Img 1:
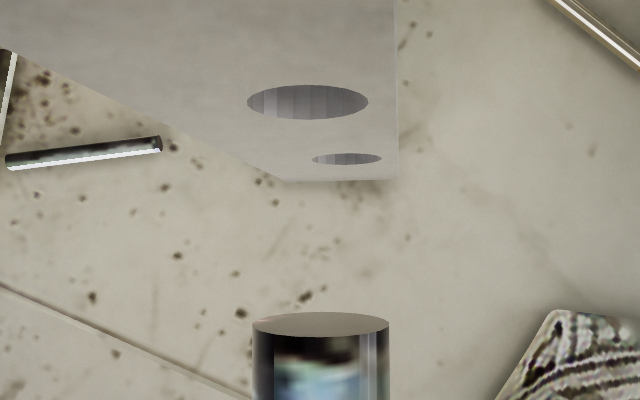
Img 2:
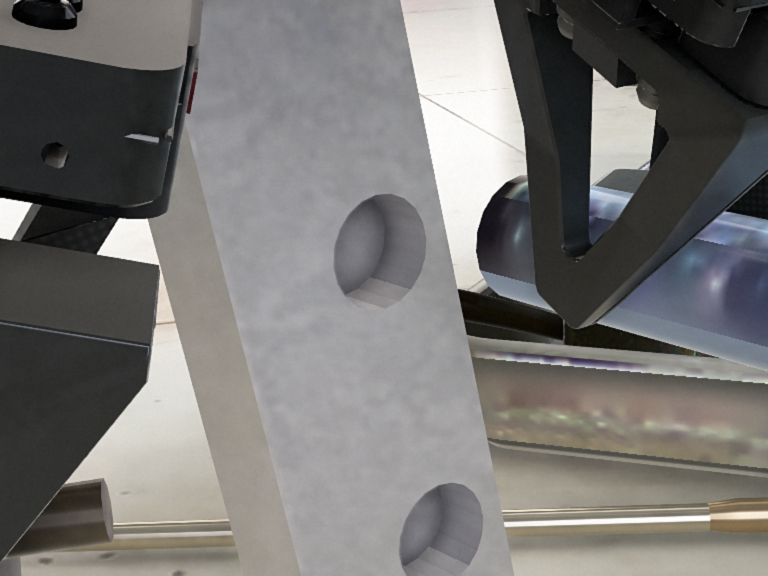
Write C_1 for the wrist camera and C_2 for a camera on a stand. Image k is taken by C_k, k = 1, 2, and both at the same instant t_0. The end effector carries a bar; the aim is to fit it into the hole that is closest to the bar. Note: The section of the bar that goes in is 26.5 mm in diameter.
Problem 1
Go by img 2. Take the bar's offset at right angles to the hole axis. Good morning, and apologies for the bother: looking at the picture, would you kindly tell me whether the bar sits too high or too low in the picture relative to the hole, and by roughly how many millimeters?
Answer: Too high, by 11.3 mm
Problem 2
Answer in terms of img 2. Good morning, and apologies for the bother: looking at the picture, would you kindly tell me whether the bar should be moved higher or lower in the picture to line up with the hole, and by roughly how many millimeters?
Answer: Lower, by 11.3 mm
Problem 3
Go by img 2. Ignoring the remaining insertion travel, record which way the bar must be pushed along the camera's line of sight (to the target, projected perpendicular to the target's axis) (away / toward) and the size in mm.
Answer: Away, 2.2 mm
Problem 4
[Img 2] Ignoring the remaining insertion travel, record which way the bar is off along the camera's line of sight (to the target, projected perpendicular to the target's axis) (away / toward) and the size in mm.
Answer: Toward, 2.2 mm
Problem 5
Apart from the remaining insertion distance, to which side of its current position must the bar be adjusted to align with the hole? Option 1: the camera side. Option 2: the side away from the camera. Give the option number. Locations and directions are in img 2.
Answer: 2
